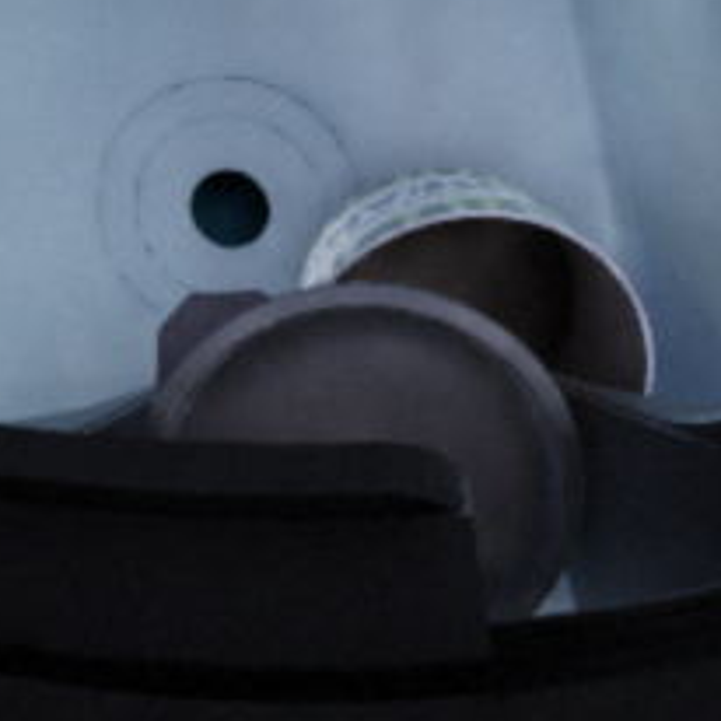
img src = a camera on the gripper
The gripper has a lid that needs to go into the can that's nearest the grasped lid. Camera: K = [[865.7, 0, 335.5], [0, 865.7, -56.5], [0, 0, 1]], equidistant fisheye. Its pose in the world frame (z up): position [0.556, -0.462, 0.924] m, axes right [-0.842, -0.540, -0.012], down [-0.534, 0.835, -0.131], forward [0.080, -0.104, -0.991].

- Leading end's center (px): (359, 484)
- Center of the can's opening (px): (473, 390)
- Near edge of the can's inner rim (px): (442, 219)
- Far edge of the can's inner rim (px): (497, 536)
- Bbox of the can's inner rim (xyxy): [289, 217, 646, 539]
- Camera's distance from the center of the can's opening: 14.7 cm
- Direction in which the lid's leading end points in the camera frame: [0.02, 0.35, 0.94]
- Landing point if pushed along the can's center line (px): (358, 454)

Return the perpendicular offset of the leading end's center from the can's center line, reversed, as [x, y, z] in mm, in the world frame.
[-9.4, -19.6, 0.0]

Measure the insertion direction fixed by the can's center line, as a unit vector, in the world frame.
[0.00, 0.00, -1.00]

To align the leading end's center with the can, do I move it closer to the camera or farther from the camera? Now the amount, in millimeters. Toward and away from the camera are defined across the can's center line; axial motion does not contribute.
7.9 mm closer

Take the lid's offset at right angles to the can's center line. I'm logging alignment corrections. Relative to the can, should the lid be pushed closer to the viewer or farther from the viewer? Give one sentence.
It should be pushed closer to the viewer.

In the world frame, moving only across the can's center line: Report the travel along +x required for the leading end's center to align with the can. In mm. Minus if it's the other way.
-9.4

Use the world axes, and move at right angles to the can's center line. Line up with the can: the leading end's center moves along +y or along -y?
-y

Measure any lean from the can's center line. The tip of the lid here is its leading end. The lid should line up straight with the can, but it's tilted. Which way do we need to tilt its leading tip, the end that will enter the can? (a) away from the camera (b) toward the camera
b

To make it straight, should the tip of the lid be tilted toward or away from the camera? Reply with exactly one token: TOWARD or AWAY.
TOWARD
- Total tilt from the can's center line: 13°
